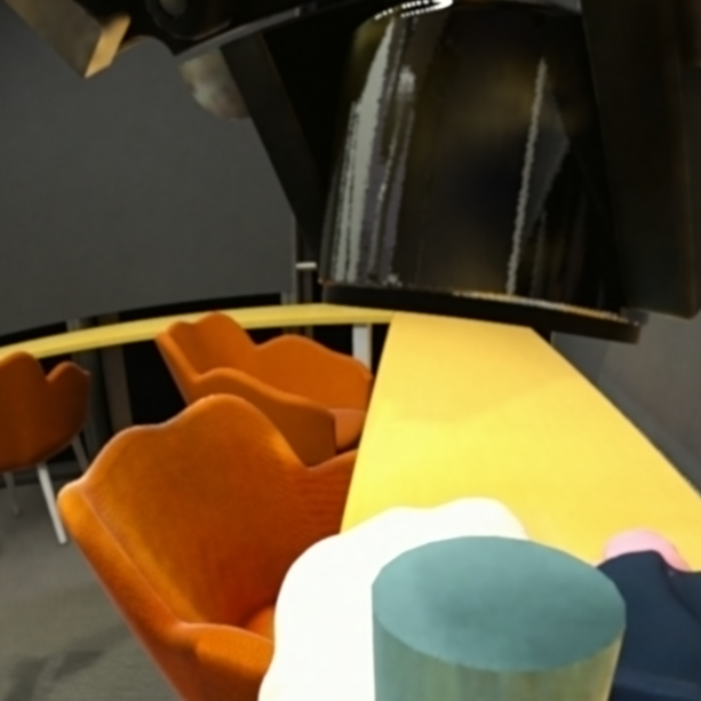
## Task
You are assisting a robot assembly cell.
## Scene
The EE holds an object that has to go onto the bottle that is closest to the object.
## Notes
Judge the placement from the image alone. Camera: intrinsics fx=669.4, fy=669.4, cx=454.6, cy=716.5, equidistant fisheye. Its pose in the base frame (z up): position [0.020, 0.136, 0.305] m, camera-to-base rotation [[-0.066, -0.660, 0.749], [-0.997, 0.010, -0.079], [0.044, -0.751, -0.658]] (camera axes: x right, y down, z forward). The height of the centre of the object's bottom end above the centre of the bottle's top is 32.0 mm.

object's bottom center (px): x=481, y=317
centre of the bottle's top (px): x=499, y=590
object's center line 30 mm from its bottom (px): x=516, y=80
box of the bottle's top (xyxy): [369, 534, 626, 667]
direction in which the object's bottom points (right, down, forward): [-0.13, 0.79, 0.60]
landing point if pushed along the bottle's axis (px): x=466, y=556
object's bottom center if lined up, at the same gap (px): x=522, y=330
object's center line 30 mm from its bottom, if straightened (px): x=495, y=73

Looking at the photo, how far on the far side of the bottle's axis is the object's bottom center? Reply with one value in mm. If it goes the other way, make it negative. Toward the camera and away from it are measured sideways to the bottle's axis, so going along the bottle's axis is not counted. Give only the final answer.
+8.4

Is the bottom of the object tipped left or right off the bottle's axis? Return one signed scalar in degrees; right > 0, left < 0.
-4.4

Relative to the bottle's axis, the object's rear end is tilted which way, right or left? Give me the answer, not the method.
right

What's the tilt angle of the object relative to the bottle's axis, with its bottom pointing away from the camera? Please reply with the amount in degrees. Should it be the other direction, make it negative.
-4.3

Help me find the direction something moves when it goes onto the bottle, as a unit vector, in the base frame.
[0.00, 0.00, -1.00]

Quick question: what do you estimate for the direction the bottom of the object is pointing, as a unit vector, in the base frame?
[-0.06, 0.09, -0.99]

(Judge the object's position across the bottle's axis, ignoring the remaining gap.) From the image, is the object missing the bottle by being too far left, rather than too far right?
Yes

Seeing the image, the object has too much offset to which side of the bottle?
The left

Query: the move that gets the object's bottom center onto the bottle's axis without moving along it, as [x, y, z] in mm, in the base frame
[-9.0, -3.4, 0.0]
